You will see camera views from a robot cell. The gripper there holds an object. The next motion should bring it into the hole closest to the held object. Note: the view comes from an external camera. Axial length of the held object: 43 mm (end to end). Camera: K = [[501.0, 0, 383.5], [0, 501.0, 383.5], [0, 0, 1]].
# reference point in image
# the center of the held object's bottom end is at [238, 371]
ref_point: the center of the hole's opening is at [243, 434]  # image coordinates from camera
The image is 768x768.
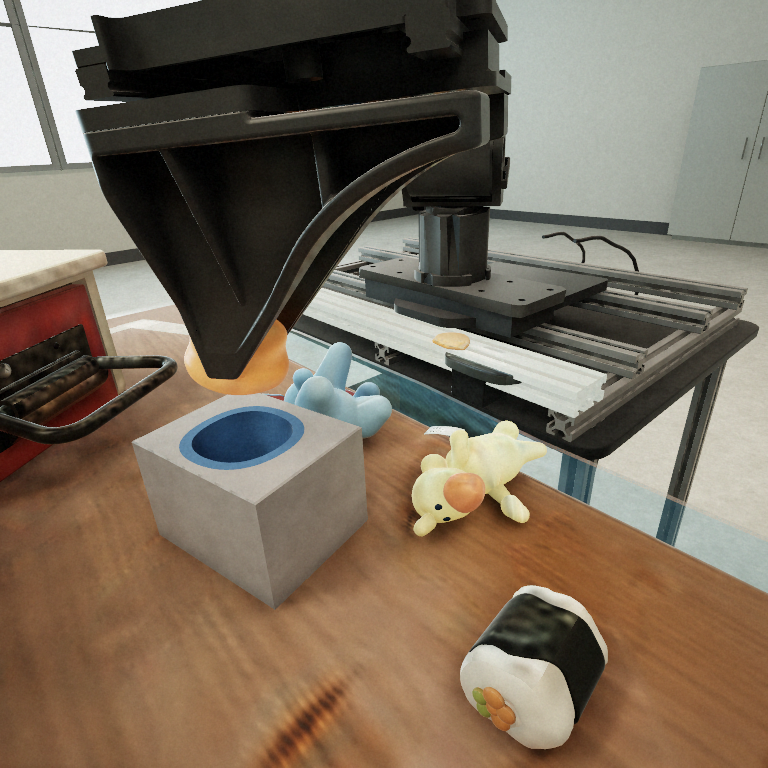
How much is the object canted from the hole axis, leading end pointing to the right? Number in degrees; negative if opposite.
-10

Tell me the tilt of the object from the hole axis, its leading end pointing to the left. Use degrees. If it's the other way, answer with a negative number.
+10

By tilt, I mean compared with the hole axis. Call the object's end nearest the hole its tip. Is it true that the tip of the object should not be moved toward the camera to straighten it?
No

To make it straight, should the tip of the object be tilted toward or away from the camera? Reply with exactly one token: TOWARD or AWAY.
TOWARD

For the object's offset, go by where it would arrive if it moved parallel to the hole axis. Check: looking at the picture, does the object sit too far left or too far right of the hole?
Too far right

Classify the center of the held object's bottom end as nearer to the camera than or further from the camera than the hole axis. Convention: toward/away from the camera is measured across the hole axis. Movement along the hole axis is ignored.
Further

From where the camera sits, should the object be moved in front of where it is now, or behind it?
in front
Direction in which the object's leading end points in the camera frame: [-0.18, 0.85, 0.50]
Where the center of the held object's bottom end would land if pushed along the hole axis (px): [248, 430]
